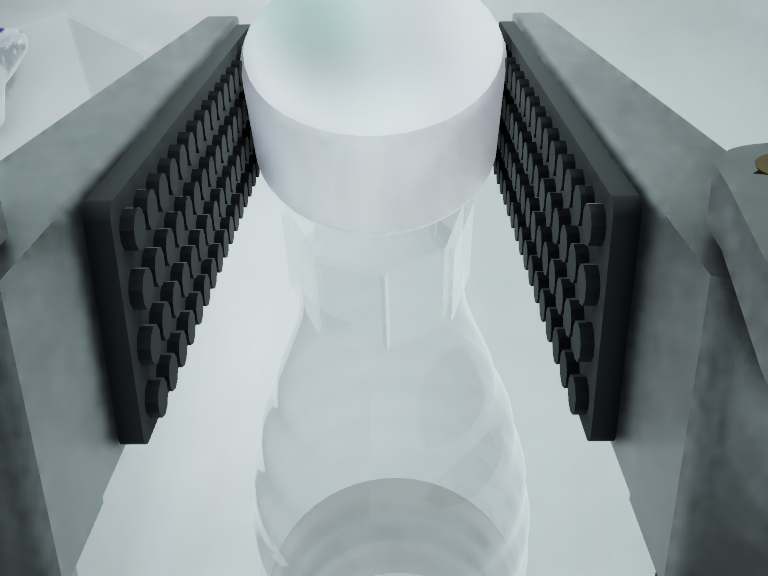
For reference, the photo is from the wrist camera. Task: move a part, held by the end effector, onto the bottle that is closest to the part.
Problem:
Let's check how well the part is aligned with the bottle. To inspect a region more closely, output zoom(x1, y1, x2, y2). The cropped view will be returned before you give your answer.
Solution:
zoom(110, 0, 540, 430)
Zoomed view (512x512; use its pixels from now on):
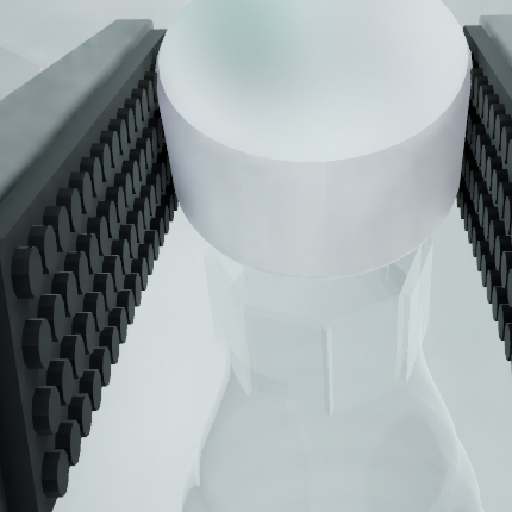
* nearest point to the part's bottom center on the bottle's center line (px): [316, 192]
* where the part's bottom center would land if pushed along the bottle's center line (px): [318, 233]
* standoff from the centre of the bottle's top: 9 mm
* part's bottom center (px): [317, 178]
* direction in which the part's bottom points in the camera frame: [0.01, 0.59, 0.81]
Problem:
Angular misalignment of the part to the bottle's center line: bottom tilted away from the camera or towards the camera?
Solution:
away
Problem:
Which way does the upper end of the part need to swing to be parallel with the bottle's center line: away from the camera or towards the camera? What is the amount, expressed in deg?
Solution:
away, 7.0 degrees
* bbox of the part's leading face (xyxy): [178, 85, 457, 286]
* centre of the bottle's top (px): [317, 248]
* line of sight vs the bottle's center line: 48.2 degrees
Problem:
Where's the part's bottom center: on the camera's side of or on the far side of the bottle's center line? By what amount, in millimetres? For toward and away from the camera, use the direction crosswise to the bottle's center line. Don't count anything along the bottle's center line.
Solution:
far side, 3 mm
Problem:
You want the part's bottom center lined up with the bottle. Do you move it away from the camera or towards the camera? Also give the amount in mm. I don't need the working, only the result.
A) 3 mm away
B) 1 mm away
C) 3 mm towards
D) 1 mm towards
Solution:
C
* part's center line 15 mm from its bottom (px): [314, 78]
